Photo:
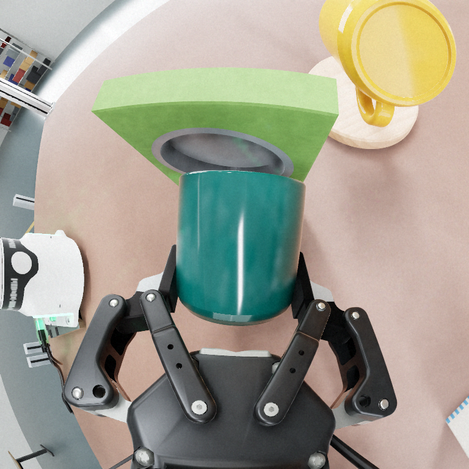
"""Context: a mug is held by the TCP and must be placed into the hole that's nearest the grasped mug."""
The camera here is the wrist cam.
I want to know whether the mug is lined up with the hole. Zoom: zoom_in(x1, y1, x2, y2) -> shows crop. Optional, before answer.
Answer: zoom_in(140, 80, 420, 360)
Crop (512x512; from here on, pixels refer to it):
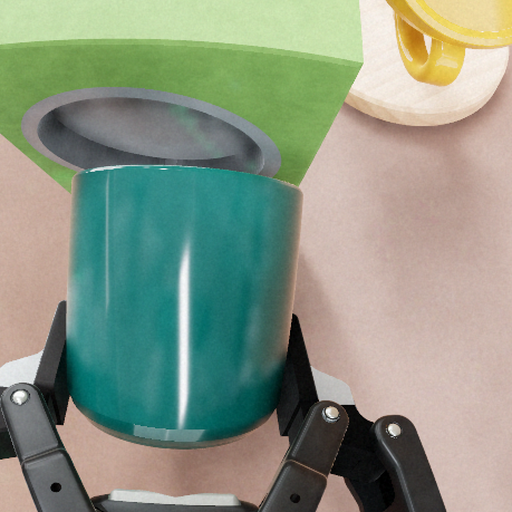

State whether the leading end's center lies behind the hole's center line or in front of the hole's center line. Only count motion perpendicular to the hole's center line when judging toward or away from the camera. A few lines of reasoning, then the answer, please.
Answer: Leading end at (187, 184), hole at (149, 152)
Gap along the axis ≈ 11.3 mm
Pushed straight in, it lands at (192, 152)
Its miss has a component of 7.0 px toward the viewer
Scale that way ≈ 1.09 px/mm
Offset = 7.0 / 1.09 = 6.4 mm
Answer: In front

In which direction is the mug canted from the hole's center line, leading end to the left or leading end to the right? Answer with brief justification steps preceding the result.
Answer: Leading end at (187, 184)
50 mm back along its center line: (177, 340)
If it were straight, that would be at (165, 343)
The difference has a component of 12.7 px to the right
At about 3.18 px/mm, that's 12.7 / 3.18 = 4.0 mm
Its tail end leans asin(4.0 / 50) = 5° that way, so its leading end points to the left
Answer: Left

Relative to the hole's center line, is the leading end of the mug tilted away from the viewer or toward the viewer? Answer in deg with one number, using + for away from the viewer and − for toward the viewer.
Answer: -10
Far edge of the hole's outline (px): (148, 185)
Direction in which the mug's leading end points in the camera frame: [0.07, -0.99, -0.10]
